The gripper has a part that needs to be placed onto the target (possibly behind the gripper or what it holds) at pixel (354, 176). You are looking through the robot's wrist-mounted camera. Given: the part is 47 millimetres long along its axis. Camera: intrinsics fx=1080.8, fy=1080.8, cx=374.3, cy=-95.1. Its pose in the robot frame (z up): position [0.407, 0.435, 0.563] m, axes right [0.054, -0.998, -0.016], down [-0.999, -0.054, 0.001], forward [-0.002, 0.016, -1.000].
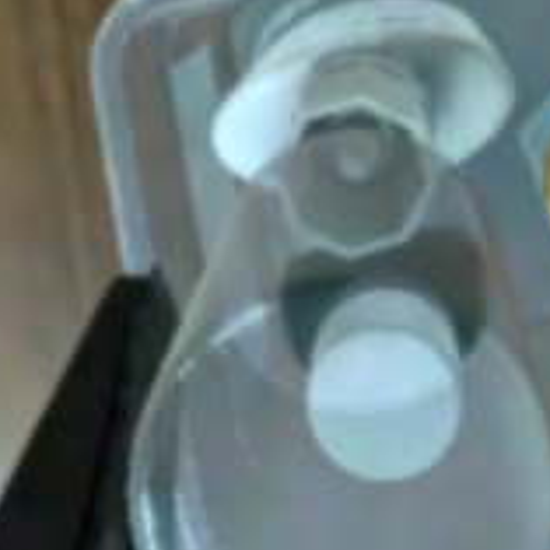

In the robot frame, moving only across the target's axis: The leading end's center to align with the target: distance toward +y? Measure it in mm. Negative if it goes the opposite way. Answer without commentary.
2.3
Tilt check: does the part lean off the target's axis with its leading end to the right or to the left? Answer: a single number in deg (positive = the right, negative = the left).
0
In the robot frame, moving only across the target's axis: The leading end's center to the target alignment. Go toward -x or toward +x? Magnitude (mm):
-x, 2.7 mm
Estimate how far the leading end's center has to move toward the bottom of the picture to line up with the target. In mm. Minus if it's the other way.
2.6
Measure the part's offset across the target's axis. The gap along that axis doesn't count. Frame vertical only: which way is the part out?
Toward the top
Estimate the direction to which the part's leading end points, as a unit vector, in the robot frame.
[0.00, 0.00, -1.00]
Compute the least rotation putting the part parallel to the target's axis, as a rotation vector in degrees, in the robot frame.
[0, 0, 0]
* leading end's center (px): (360, 270)
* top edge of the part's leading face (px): (360, 127)
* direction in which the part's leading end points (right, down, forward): [0.01, 0.00, 1.00]
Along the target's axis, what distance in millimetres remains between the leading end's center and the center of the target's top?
Unclear when looking along the axis: roughly 45 to 63 mm. A look from the side would settle it.
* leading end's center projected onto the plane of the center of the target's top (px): (369, 160)
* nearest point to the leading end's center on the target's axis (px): (338, 293)
